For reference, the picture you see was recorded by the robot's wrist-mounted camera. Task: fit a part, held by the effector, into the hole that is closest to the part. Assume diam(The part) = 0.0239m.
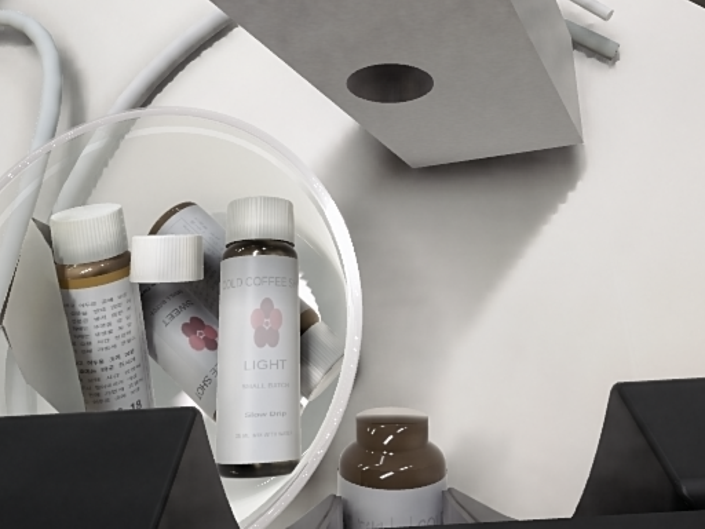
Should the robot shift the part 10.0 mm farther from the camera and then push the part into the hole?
No. Tilt the part's back end 16.0 degrees closer to the camera, pivoting on its leading end. Then make that move, and slide it straight in.
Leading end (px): (391, 416)
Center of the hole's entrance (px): (389, 84)
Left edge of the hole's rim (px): (346, 84)
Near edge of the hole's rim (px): (389, 63)
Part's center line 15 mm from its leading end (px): (392, 488)
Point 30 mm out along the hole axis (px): (390, 185)
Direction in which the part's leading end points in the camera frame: [0.00, -0.99, 0.12]
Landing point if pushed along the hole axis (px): (391, 67)
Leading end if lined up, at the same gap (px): (390, 417)
